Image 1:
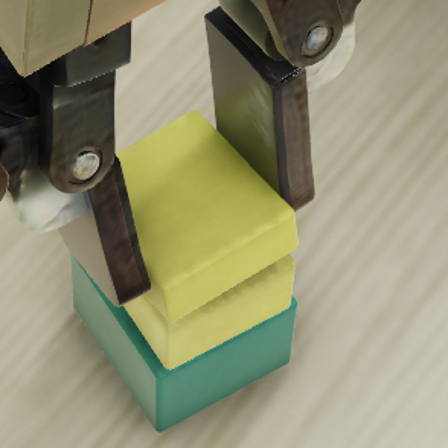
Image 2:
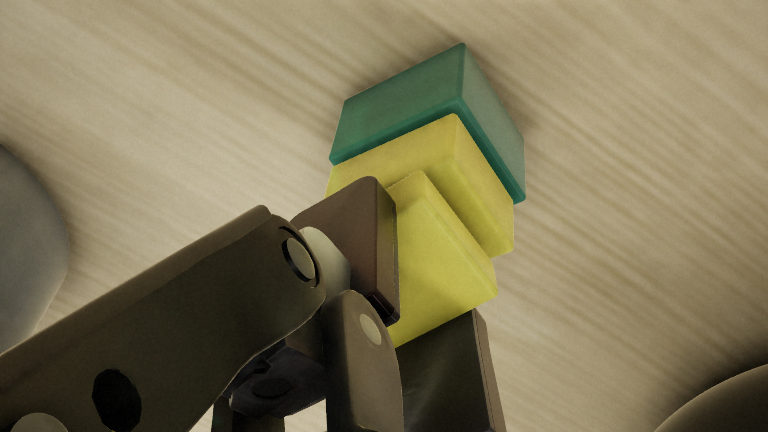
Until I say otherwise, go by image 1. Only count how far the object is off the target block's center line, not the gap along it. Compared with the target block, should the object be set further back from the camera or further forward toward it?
Further back
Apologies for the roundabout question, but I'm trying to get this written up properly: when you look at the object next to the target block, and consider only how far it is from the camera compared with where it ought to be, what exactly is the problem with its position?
It's too close to the camera
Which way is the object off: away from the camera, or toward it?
toward
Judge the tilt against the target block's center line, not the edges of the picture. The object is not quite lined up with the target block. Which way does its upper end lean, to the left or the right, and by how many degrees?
To the left, 8°
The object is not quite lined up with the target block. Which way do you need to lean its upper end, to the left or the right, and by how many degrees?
To the right, 8°
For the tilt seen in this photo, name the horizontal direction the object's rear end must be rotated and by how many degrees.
Right, 8°
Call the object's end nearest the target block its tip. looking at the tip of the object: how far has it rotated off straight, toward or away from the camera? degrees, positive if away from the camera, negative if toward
-7°
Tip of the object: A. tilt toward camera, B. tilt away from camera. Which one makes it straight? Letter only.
B
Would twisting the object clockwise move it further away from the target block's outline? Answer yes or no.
No
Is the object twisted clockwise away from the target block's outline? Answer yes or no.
No
